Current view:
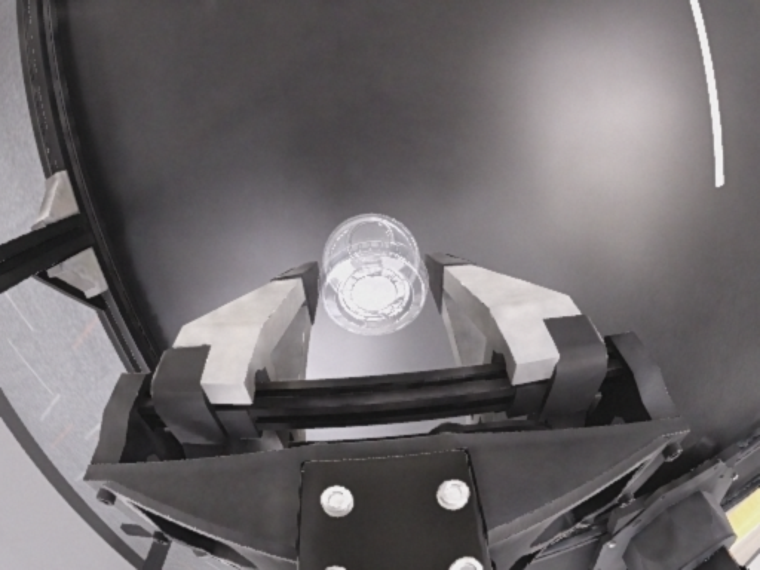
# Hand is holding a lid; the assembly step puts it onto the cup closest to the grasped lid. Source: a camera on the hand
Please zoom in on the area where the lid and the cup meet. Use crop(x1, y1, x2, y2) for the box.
crop(220, 160, 440, 380)
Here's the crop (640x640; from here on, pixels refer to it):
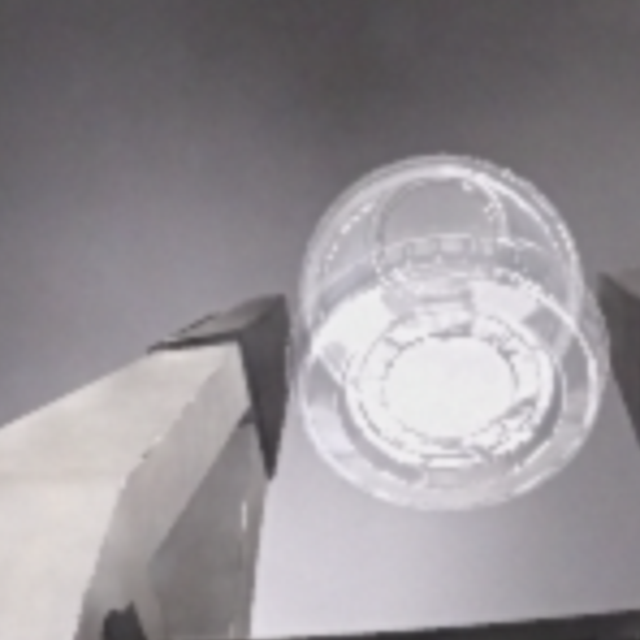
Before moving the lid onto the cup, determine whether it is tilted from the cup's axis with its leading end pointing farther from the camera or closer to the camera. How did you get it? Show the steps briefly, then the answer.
If it were straight, the lid would be seen about 22° from end-on
It's seen about 36° from end-on
Its rear end leans 36 - 22 = 14° farther from the camera, so its leading end points closer to the camera
Final answer: closer
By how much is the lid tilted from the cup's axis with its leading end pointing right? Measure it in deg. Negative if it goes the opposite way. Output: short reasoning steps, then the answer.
Leading end at (448, 369)
10 mm back along its center line: (451, 411)
If it were straight, that would be at (449, 396)
The difference has a component of 1.3 px right
At about 7.29 px/mm, that's 1.3 / 7.29 = 0.2 mm
Its rear end leans asin(0.2 / 10) = 1° that way, so its leading end points left
Final answer: -1
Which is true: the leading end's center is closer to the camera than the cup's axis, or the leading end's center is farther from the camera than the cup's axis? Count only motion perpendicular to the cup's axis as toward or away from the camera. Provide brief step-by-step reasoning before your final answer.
Leading end at (448, 369), cup at (441, 297)
Gap along the axis ≈ 11.5 mm
Pushed straight on, it lands at (446, 341)
Its miss has a component of 43.9 px farther from the camera
Scale that way ≈ 6.15 px/mm
Offset = 43.9 / 6.15 = 7.1 mm
Final answer: farther
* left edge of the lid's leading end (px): (286, 378)
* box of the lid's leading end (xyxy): [286, 225, 608, 490]
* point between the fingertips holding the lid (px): (442, 297)
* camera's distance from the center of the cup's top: 17.0 cm
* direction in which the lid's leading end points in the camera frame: [-0.06, -0.58, 0.81]
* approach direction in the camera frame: [-0.03, -0.37, 0.93]
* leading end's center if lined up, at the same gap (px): (442, 322)
